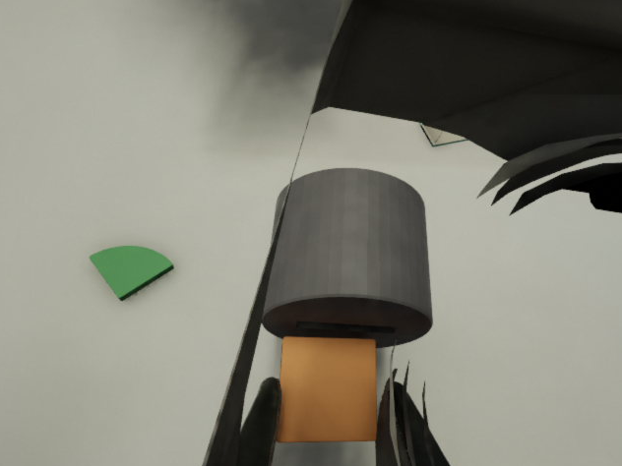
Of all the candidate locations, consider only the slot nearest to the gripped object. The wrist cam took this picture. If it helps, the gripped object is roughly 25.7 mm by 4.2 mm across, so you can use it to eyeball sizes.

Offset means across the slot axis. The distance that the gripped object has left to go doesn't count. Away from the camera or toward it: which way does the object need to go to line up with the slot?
toward
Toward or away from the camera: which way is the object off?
Away from the camera
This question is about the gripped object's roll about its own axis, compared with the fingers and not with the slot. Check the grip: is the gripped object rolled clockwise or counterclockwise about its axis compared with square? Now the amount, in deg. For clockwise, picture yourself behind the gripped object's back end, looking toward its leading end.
Clockwise, 2°
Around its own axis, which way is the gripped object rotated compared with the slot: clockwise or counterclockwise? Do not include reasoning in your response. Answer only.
Clockwise
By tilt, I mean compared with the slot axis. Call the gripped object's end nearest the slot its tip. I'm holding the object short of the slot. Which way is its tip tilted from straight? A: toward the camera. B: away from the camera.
A
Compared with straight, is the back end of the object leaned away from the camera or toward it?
Away from the camera
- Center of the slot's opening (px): (347, 327)
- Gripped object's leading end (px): (329, 338)
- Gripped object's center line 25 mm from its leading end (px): (326, 438)
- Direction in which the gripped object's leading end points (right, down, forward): [-0.01, -0.91, 0.42]
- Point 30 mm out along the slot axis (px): (343, 451)
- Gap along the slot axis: 1.8 mm
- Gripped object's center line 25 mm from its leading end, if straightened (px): (324, 438)
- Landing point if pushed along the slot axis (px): (329, 332)
